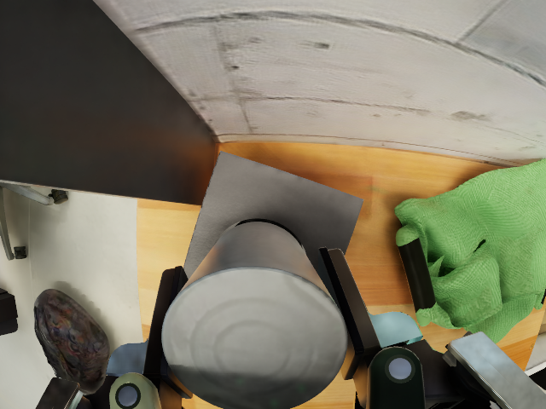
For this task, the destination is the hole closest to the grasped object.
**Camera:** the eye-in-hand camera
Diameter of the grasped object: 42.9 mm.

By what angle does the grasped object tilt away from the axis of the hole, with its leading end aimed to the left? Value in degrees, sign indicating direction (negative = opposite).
5

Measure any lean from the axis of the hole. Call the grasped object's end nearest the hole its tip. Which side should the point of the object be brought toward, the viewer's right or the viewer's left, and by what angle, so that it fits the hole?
The viewer's right, 5°
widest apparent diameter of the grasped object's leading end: 97 px
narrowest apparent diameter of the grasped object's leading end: 91 px
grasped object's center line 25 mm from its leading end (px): (256, 292)
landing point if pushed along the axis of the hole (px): (258, 268)
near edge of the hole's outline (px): (275, 221)
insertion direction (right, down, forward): [0.04, -0.01, 1.00]
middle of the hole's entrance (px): (257, 268)
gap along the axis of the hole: 3.5 mm
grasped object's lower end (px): (257, 270)

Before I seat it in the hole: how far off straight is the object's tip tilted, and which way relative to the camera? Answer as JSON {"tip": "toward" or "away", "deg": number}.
{"tip": "toward", "deg": 2}

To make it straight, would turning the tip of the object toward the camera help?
No
